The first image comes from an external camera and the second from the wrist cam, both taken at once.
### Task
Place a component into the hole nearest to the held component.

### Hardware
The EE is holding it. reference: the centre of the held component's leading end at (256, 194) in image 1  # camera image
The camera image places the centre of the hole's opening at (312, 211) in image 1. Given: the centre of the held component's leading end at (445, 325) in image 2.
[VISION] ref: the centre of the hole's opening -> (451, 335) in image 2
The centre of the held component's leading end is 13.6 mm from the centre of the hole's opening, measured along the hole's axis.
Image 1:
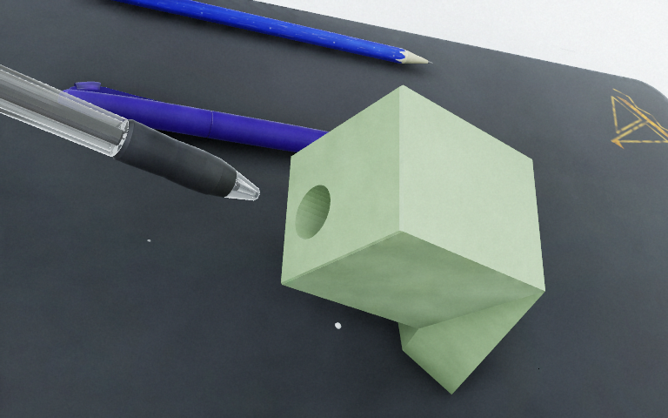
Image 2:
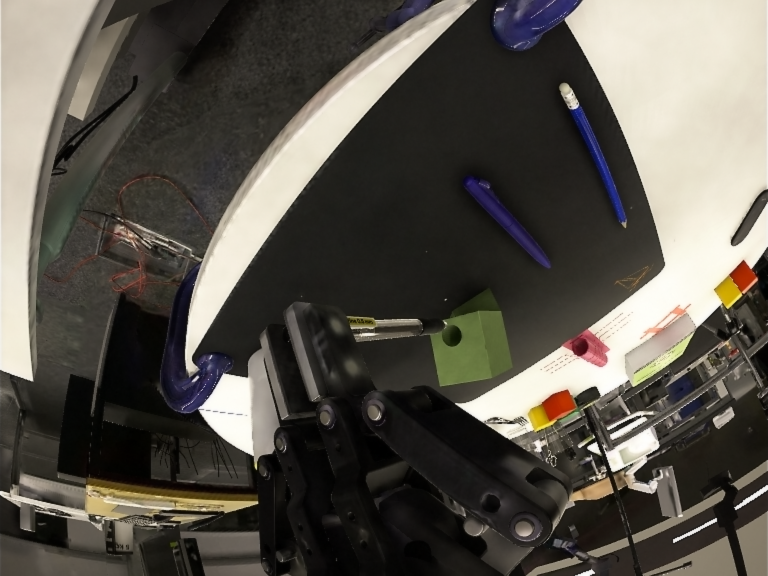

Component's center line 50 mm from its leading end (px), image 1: (79, 121)
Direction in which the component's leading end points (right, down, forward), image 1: [0.77, 0.33, 0.55]
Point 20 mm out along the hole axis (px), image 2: (439, 337)
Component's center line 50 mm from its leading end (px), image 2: (406, 327)
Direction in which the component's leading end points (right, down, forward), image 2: [0.58, 0.06, 0.82]
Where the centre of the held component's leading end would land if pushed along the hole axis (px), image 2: (453, 324)
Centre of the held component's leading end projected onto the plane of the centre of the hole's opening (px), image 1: (296, 210)
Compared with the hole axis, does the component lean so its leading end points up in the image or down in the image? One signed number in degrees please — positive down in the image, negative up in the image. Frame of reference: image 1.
+1
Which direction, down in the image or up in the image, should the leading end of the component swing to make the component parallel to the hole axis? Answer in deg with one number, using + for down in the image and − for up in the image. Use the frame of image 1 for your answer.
-1
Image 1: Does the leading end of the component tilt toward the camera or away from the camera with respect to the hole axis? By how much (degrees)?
0 degrees
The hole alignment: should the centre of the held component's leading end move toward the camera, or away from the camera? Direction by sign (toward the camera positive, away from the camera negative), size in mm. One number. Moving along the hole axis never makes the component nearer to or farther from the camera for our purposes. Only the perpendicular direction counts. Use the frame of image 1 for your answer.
+8
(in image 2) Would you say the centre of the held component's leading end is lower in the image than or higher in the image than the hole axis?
Higher
